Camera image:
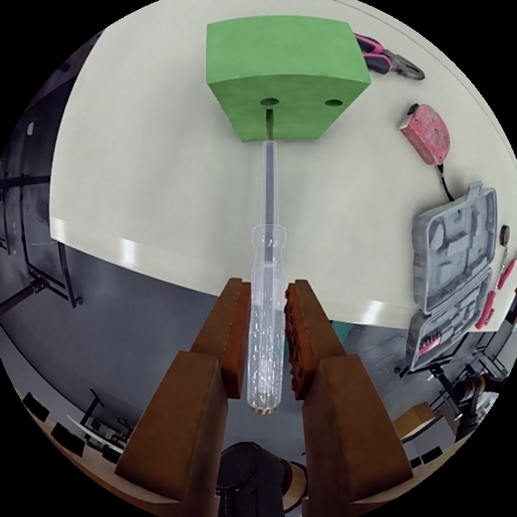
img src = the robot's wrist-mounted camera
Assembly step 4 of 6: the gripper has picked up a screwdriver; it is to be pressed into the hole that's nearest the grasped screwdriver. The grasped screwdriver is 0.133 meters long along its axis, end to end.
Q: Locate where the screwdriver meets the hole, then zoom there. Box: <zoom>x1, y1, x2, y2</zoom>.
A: <zoom>210, 70, 310, 170</zoom>
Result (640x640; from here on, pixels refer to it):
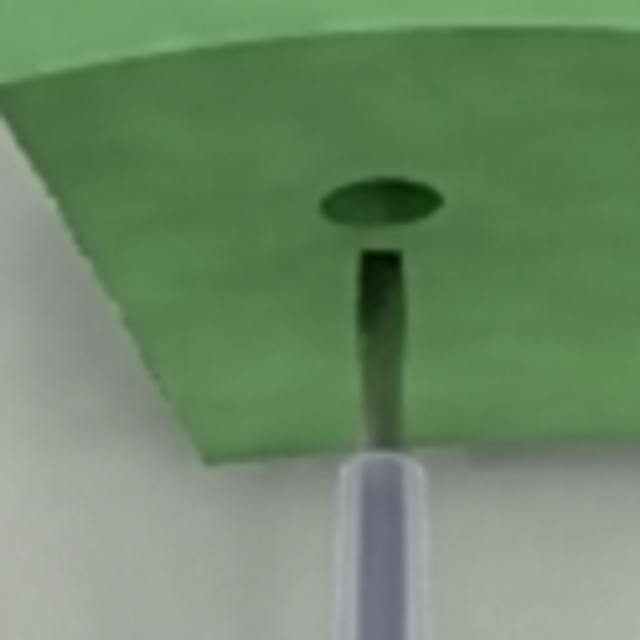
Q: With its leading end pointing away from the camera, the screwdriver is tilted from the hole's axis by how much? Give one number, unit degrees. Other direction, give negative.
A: 23.1
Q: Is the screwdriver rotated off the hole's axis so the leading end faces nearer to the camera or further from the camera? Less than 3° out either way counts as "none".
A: further
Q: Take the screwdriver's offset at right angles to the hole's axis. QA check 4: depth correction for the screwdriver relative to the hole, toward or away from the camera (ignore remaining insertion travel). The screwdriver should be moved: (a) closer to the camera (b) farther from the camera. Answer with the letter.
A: a
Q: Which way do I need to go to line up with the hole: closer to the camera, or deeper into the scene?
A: Closer to the camera.
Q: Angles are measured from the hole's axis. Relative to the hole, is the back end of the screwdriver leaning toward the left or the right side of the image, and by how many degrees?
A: Toward the left side, 3.6 degrees
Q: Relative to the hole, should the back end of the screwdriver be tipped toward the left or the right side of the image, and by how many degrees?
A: Toward the right side, 3.6 degrees
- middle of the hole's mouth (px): (380, 204)
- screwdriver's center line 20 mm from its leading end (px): (382, 440)
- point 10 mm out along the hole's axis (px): (394, 321)
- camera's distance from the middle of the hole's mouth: 9.7 cm
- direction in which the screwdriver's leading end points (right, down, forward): [0.02, -1.00, 0.07]
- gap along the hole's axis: 2 mm
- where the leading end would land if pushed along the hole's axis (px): (378, 233)
